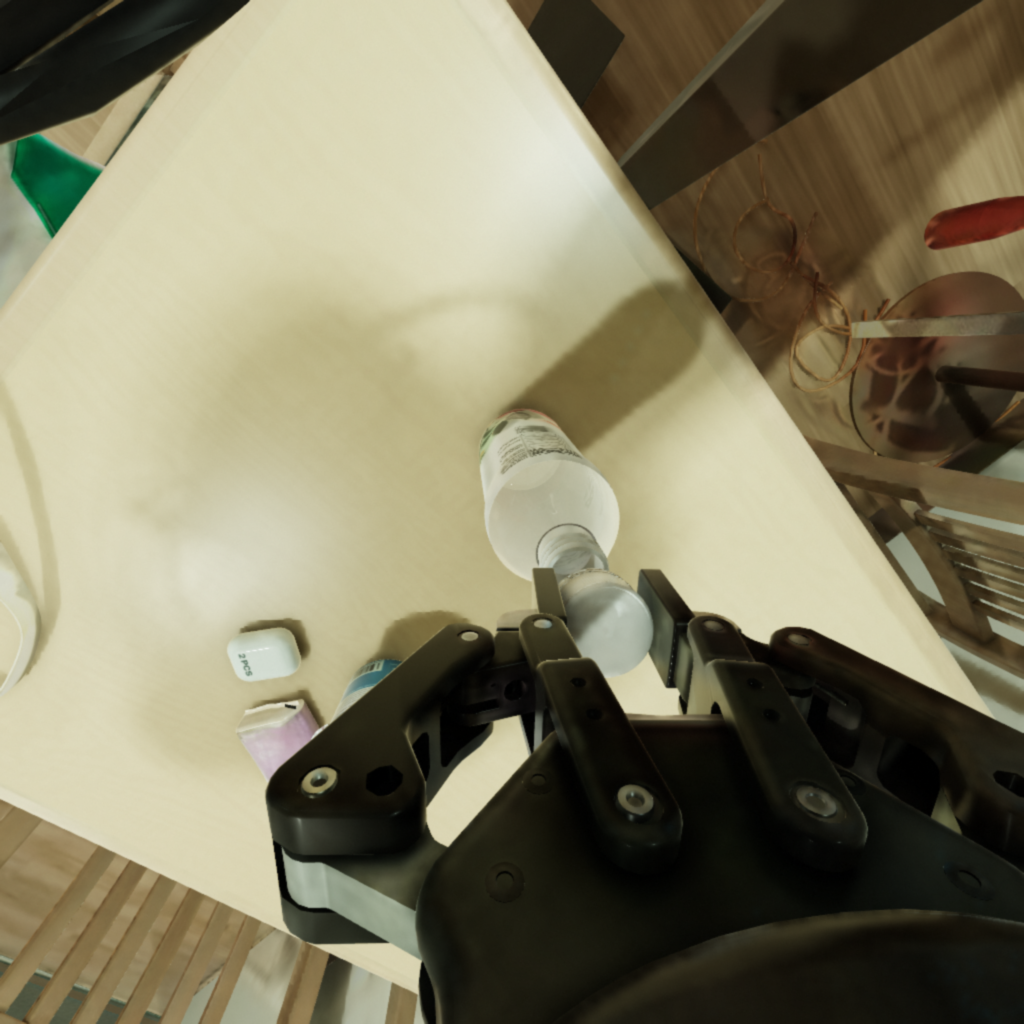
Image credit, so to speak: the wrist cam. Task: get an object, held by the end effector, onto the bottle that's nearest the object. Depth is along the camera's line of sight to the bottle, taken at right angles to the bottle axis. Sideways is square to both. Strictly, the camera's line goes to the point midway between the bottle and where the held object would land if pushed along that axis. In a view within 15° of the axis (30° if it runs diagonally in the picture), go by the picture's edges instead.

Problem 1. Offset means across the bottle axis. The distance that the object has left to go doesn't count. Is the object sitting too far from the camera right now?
Yes
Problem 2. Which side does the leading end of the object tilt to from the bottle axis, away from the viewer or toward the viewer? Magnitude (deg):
away, 21 deg
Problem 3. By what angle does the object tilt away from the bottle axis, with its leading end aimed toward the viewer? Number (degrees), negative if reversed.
-21
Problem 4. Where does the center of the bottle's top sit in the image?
(577, 576)
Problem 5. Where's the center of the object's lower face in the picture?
(592, 614)
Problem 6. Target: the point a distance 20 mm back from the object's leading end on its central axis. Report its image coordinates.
(604, 628)
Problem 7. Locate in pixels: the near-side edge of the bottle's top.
(565, 549)
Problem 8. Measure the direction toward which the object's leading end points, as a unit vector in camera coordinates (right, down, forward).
[-0.02, -0.01, 1.00]
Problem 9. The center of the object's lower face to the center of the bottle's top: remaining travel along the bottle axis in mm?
20.8 mm
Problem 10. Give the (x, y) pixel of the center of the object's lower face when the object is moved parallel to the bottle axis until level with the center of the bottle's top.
(579, 584)
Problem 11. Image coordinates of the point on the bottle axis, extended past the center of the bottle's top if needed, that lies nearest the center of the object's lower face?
(590, 604)
